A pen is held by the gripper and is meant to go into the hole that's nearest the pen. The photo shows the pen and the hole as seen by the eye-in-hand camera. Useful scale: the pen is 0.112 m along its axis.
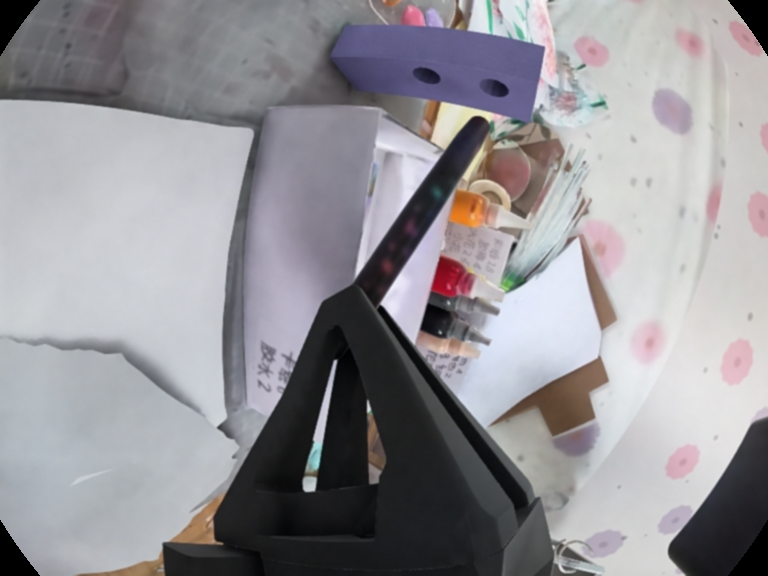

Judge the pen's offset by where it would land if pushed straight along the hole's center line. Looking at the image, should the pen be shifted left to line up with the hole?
No
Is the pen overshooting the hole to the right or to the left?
left
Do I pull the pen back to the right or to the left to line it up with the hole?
right
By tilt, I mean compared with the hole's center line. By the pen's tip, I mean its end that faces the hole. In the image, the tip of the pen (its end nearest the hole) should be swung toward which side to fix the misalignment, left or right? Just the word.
left
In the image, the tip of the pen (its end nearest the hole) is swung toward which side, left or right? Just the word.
right
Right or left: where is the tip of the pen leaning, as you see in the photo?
right
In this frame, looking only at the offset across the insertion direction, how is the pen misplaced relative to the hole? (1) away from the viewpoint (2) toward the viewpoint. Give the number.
2
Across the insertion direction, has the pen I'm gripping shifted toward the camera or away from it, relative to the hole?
It has shifted toward the camera.
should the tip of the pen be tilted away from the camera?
no
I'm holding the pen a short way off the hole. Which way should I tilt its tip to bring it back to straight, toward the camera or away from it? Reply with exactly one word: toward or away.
toward
